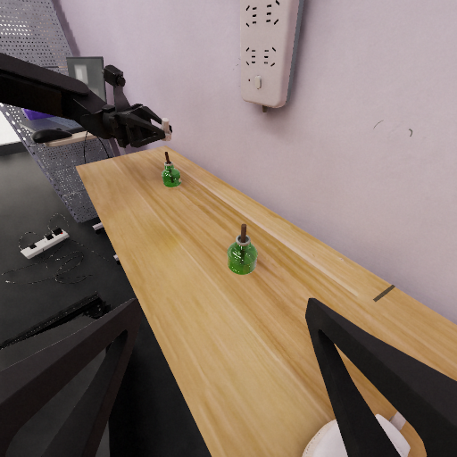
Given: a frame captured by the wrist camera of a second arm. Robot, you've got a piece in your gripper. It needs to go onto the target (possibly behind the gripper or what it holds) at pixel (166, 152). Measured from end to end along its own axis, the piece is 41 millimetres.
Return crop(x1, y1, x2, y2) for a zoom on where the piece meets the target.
crop(110, 80, 210, 180)
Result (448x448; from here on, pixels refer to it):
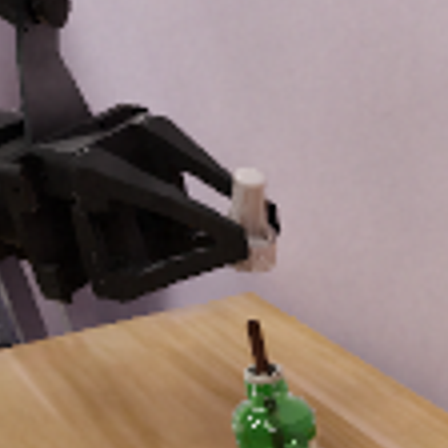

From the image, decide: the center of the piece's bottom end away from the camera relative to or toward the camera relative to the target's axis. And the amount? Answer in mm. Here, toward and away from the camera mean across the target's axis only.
Unclear from this view: somewhere between 1.0 mm toward and 24.0 mm away. A closer look or another angle would help.

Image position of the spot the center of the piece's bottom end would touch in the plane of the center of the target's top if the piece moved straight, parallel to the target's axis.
(259, 317)

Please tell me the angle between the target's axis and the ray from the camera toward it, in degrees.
71°

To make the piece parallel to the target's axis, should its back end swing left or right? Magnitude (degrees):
Left, 14°

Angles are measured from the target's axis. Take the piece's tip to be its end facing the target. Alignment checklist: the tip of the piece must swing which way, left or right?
right

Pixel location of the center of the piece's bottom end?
(246, 256)

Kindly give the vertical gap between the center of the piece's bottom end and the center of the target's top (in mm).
31.2 mm

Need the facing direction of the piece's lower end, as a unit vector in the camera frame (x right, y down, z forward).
[-0.30, 0.57, 0.76]

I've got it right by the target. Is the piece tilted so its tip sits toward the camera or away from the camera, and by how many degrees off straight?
Tip away from the camera, 16°

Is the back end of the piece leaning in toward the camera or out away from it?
toward
